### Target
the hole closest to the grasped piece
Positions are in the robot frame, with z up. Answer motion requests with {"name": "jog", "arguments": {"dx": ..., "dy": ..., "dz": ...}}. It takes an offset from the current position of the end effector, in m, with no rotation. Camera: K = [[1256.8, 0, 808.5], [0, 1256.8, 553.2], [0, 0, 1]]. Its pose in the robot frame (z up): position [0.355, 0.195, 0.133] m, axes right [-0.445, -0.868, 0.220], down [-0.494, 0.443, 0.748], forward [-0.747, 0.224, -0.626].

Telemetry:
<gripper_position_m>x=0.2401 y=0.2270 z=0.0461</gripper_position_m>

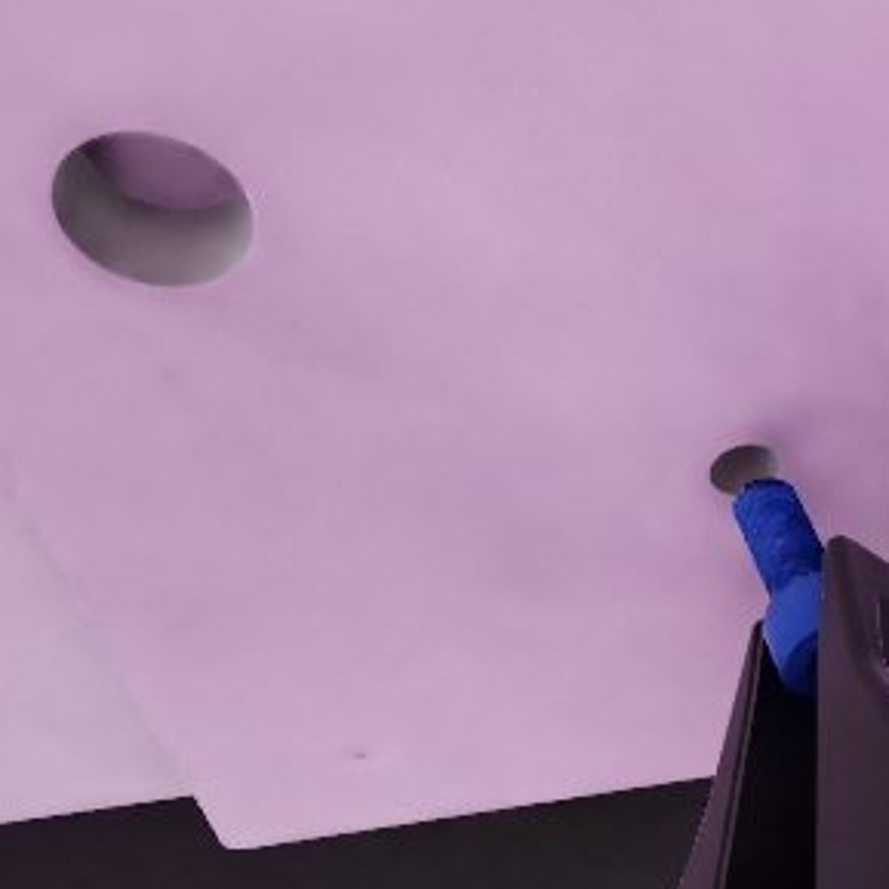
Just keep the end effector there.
{"name": "jog", "arguments": {"dx": 0.0000, "dy": 0.0000, "dz": 0.0000}}
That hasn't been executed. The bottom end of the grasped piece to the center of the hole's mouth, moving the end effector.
{"name": "jog", "arguments": {"dx": -0.0013, "dy": 0.0017, "dz": -0.0073}}
